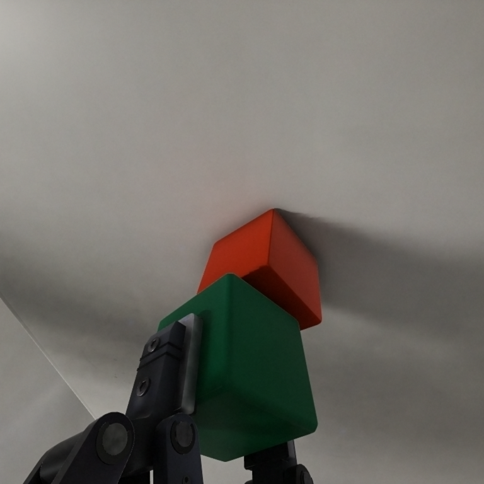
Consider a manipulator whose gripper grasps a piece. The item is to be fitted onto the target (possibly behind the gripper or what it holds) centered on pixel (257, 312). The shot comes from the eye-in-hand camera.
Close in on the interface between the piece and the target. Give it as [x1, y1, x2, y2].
[60, 194, 350, 484]
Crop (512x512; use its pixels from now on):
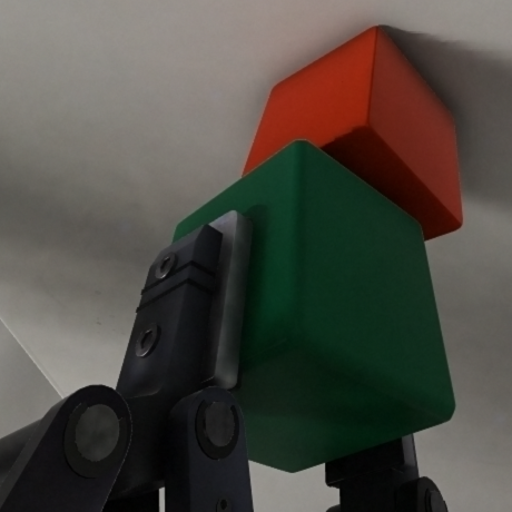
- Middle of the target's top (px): (349, 208)
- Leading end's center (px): (299, 222)
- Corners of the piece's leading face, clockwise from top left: (174, 222), (301, 130), (422, 221), (297, 289)
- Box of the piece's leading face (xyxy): [174, 130, 422, 289]
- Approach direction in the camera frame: [0.13, -0.61, 0.78]
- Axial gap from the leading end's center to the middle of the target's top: 9.0 mm
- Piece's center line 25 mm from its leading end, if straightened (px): (282, 305)
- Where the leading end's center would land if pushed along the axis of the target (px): (304, 197)

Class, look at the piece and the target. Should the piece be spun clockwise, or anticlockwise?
clockwise

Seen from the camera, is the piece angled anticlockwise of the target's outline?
Yes

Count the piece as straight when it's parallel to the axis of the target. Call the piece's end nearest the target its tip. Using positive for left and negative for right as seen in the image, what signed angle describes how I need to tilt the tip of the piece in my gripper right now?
-8°

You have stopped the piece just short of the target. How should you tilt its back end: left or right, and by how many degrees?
Left, 8°

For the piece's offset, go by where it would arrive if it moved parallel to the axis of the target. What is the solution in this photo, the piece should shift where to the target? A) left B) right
B

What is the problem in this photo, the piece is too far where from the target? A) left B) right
A

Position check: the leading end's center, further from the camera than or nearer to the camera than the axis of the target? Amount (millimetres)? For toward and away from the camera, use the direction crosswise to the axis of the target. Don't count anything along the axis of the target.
1.6 mm nearer
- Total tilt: 8 deg
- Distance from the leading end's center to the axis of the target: 13.9 mm
